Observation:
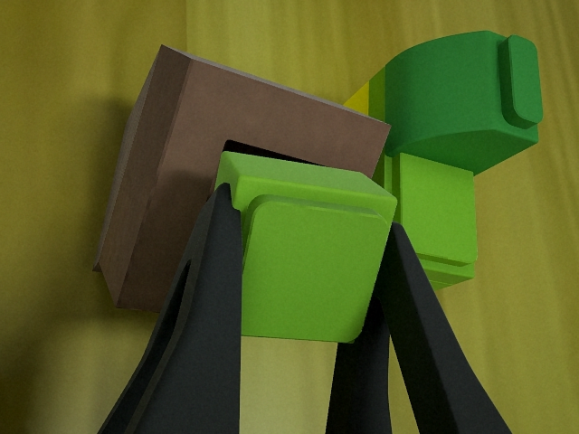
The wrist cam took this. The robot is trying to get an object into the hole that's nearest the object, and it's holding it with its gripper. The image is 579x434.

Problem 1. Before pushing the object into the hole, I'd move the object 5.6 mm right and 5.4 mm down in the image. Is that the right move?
Not yet. Swing the object's rear end 9 degrees right and 2 degrees down in the image, pivoting on its leading end. Turn it 8 degrees clockwise, as seen from its rear end. Then make that move, and guide it straight in.
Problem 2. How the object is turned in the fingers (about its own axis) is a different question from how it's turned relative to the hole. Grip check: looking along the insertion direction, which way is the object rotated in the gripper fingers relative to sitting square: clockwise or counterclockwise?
Counterclockwise
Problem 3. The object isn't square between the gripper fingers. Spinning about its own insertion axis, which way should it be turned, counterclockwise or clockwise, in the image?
clockwise
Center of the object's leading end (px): (279, 231)
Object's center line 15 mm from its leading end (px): (298, 258)
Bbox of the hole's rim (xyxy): [186, 138, 338, 280]
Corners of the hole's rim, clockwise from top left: (226, 138), (338, 169), (297, 280), (186, 262)
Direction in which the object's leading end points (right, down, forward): [-0.26, -0.33, 0.91]
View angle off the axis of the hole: 30 degrees
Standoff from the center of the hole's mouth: 23.1 mm
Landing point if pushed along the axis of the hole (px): (243, 197)
